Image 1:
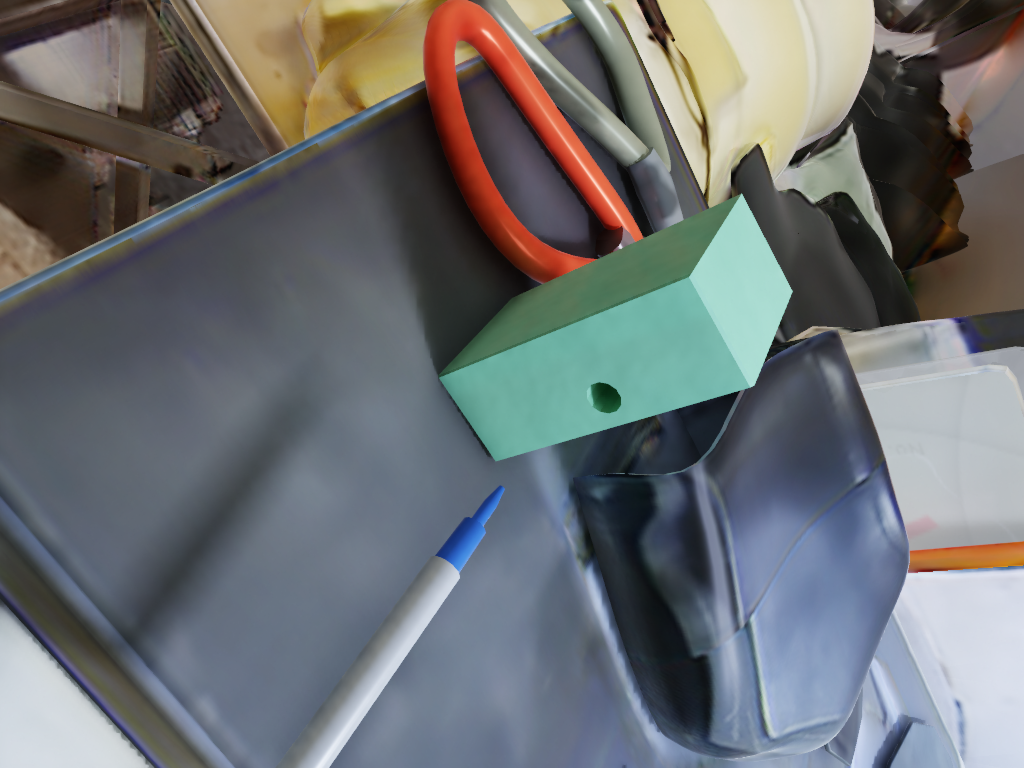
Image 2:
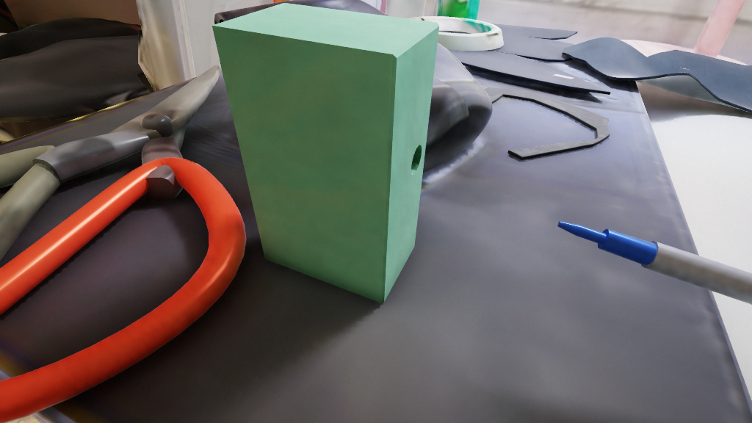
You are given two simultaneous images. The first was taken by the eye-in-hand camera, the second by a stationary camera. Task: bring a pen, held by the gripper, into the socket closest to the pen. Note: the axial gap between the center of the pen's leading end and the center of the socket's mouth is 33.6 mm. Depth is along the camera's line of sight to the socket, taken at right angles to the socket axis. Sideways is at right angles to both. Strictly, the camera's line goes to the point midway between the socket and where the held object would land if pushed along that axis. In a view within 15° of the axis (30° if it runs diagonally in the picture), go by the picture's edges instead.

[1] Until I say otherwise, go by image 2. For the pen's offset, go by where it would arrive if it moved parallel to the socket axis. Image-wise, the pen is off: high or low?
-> Low
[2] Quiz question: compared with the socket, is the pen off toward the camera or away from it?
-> Toward it
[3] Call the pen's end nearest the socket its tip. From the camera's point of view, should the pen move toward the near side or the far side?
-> Toward the far side.
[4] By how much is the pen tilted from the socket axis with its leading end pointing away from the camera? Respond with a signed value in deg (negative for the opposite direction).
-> -8
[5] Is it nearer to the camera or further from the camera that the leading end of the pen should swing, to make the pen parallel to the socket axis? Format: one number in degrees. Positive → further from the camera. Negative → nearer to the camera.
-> 8
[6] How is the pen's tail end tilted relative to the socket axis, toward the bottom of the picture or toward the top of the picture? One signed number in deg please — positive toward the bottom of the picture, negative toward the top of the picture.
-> 4
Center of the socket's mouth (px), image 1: (603, 397)
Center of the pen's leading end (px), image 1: (501, 488)
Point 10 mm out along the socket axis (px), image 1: (585, 426)
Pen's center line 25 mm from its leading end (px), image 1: (418, 604)
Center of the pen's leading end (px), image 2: (558, 223)
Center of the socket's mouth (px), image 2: (416, 159)
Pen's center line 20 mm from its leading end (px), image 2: (659, 257)
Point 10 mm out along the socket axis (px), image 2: (457, 169)
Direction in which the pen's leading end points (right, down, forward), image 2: [-0.93, -0.33, 0.17]
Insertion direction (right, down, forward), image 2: [-0.91, -0.27, 0.31]
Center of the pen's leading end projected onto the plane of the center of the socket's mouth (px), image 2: (408, 183)
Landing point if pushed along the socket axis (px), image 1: (576, 382)
